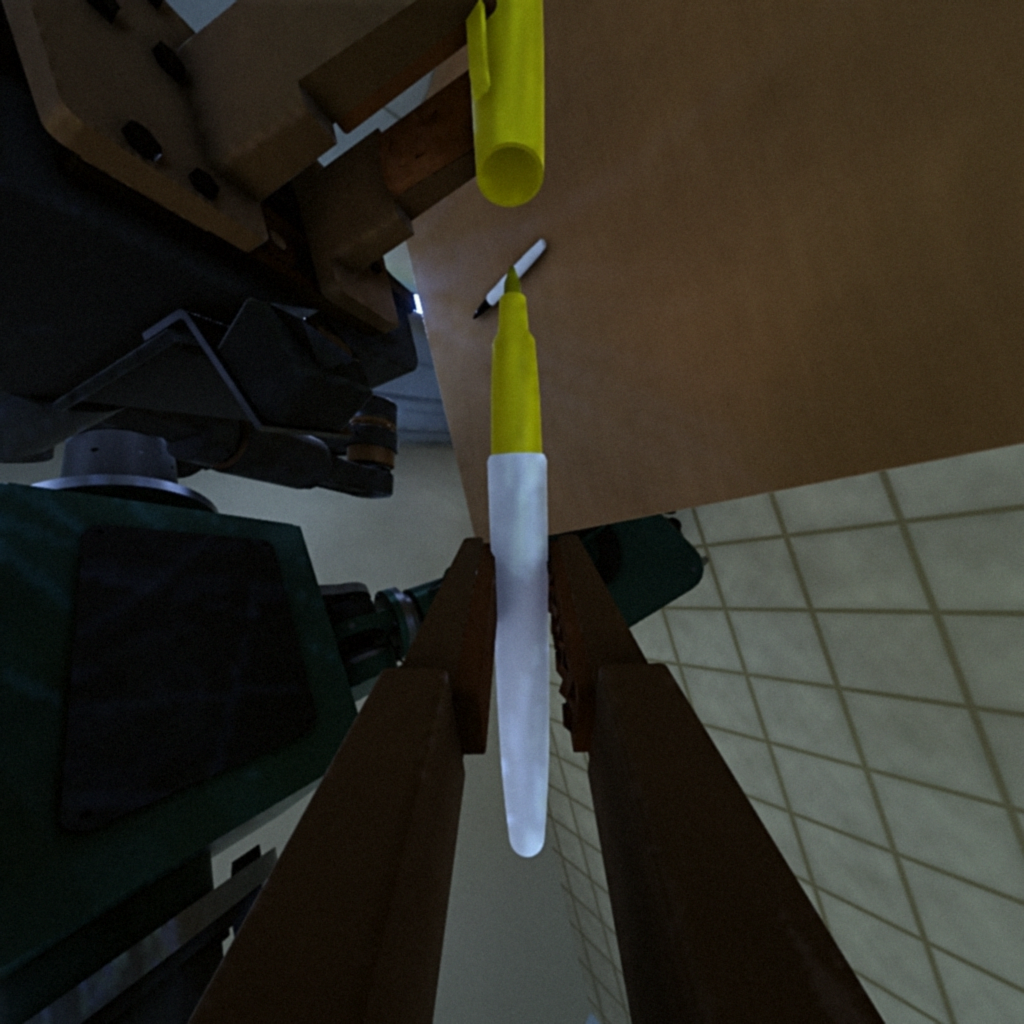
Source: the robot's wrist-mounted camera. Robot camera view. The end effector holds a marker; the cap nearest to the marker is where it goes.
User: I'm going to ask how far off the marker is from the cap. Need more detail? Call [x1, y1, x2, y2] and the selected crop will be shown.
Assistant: [290, 0, 780, 490]
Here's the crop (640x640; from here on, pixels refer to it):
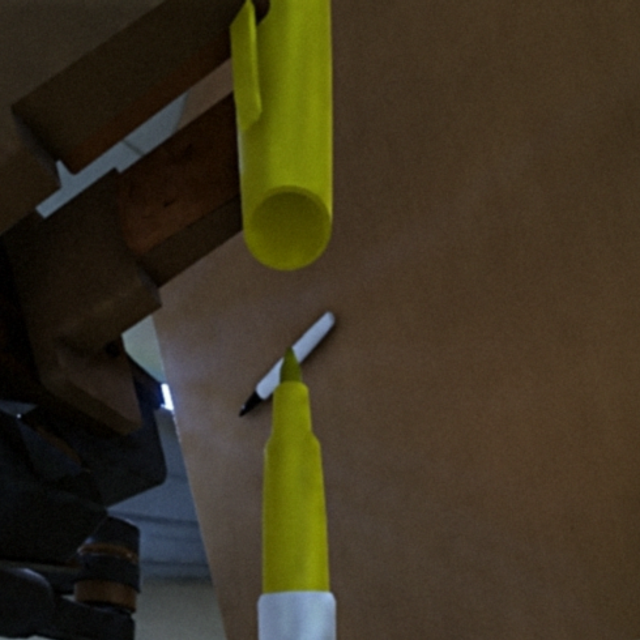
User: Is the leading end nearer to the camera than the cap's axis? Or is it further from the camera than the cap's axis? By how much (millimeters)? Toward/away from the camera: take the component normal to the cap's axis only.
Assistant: 3 mm nearer
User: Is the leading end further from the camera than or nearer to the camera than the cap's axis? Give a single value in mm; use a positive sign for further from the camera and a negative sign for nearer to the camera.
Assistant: -3
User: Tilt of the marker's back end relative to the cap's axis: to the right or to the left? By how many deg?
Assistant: 0°
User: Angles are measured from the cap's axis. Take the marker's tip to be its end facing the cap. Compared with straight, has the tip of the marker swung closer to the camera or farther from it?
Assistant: farther
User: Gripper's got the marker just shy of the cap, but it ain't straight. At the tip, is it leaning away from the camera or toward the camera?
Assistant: Away
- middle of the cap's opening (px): (287, 232)
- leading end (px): (289, 349)
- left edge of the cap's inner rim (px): (248, 234)
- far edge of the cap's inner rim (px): (288, 266)
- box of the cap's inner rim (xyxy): [248, 191, 326, 265]
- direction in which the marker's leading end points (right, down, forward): [-0.03, -1.00, -0.09]
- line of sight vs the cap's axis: 50°
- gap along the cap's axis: 18 mm
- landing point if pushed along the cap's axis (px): (285, 211)
